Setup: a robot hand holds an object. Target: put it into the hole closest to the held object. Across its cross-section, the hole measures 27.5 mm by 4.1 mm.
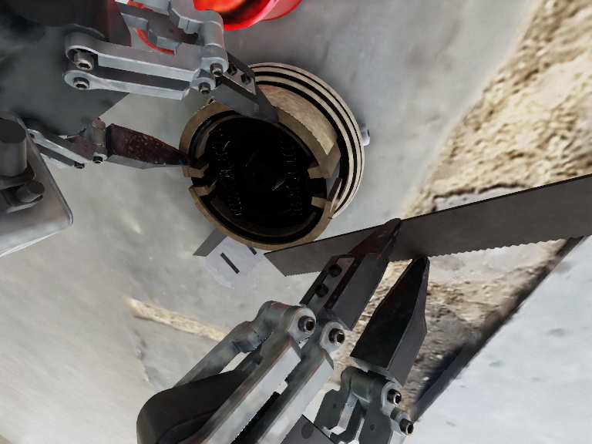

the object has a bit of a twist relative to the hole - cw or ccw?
ccw
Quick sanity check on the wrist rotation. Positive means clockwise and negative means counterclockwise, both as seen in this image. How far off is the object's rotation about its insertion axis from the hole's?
-4°
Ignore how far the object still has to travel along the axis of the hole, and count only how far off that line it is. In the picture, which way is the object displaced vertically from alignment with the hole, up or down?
Up
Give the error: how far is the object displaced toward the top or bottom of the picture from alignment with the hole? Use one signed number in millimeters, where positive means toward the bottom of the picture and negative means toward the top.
-3.6 mm
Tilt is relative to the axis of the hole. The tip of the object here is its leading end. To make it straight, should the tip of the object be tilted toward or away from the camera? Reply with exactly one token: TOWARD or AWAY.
AWAY
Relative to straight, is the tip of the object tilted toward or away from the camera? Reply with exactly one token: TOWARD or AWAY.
TOWARD
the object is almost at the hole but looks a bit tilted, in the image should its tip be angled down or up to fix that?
its tip should be angled up.
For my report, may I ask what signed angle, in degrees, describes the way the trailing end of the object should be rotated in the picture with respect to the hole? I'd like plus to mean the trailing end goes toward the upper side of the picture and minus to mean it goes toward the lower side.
-10°
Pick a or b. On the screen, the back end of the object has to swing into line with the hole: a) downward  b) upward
a
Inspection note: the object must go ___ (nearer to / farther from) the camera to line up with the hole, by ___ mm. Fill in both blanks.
Farther from, 8.2 mm
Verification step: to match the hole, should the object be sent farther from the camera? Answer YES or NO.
YES
